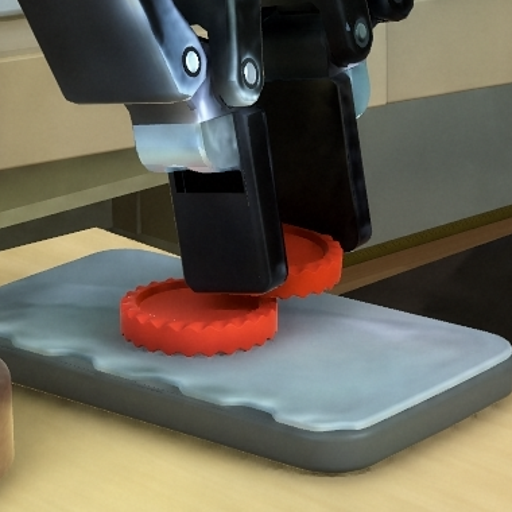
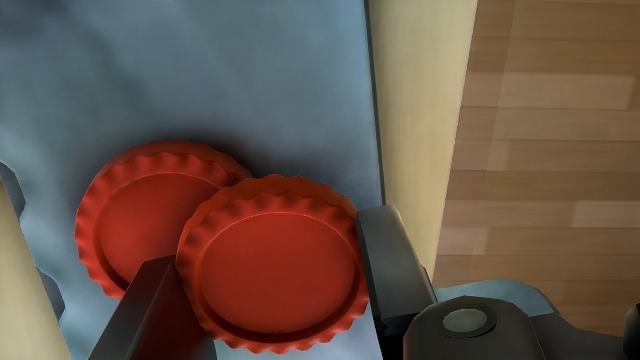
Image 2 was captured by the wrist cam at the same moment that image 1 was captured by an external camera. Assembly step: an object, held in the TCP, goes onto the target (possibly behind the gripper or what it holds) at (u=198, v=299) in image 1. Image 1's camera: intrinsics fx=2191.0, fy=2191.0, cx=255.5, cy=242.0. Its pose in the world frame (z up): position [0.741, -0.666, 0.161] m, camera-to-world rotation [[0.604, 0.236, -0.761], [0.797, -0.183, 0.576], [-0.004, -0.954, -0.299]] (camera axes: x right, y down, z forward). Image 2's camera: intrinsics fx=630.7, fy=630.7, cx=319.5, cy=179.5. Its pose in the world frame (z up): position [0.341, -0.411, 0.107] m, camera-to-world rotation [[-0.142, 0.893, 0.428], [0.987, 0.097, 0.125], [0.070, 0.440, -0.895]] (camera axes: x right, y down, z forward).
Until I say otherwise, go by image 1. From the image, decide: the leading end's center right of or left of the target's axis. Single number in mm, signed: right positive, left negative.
13.4
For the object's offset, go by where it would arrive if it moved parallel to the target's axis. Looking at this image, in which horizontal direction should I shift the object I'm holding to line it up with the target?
To the left.
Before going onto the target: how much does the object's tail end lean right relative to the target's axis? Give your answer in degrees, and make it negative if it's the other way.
4
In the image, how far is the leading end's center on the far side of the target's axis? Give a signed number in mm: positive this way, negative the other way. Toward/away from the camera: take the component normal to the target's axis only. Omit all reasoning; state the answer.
10.4
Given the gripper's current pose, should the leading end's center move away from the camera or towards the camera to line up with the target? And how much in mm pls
10.4 mm towards
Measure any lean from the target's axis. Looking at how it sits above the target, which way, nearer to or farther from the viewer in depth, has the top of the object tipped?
Toward the viewer
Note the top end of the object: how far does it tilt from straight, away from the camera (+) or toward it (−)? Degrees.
-2°
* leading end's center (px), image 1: (263, 272)
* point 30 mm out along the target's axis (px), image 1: (197, 157)
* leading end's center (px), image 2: (276, 257)
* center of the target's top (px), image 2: (174, 243)
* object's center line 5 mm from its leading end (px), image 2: (277, 276)
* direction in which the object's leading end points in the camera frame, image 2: [-0.09, -0.50, 0.86]
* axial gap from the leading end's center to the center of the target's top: 2.3 mm
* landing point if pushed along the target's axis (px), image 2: (276, 249)
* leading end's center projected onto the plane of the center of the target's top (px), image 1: (263, 283)
